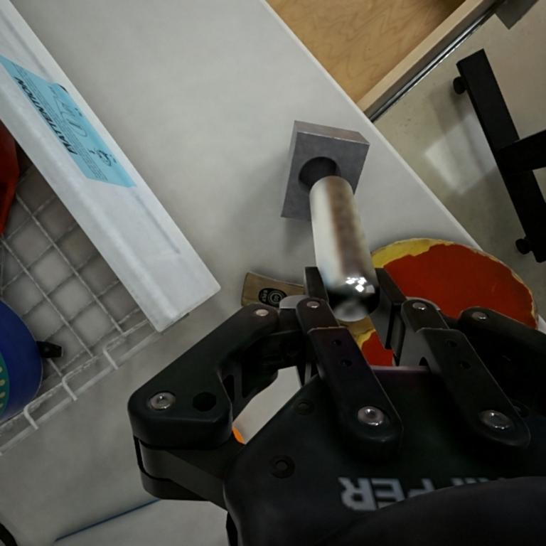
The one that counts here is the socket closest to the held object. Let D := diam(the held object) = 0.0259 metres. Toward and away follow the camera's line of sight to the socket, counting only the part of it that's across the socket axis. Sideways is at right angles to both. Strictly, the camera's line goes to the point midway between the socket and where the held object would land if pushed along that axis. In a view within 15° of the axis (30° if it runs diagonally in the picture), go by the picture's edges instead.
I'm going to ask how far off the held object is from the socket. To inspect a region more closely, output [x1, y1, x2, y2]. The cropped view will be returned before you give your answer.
[220, 120, 440, 340]
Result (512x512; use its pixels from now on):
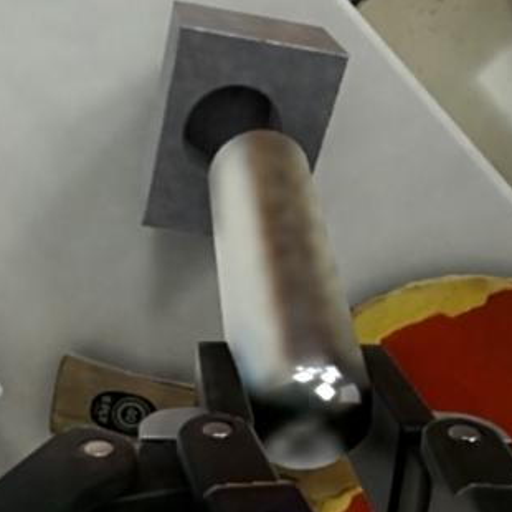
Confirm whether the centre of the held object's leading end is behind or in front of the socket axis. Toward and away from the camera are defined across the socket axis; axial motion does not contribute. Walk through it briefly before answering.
Leading end at (257, 172), socket at (232, 136)
Gap along the axis ≈ 20.8 mm
Pushed straight in, it lands at (247, 146)
Its miss has a component of 15.6 px away from the viewer
Scale that way ≈ 3.4 px/mm
Offset = 15.6 / 3.4 = 4.6 mm
Answer: Behind
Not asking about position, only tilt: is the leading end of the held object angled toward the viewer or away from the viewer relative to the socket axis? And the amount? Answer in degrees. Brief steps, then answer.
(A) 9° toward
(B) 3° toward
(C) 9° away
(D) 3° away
If it were straight, the held object would be seen about 22° from end-on
It's seen about 31° from end-on
Its rear end leans 31 - 22 = 9° away from the viewer, so its leading end points toward the viewer
Answer: A
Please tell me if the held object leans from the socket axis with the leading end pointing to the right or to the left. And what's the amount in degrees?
Right, 5°
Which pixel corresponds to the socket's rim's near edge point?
(215, 88)
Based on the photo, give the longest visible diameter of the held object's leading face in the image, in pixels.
100 px
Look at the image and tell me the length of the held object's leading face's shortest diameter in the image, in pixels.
85 px
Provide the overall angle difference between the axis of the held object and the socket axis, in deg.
10°
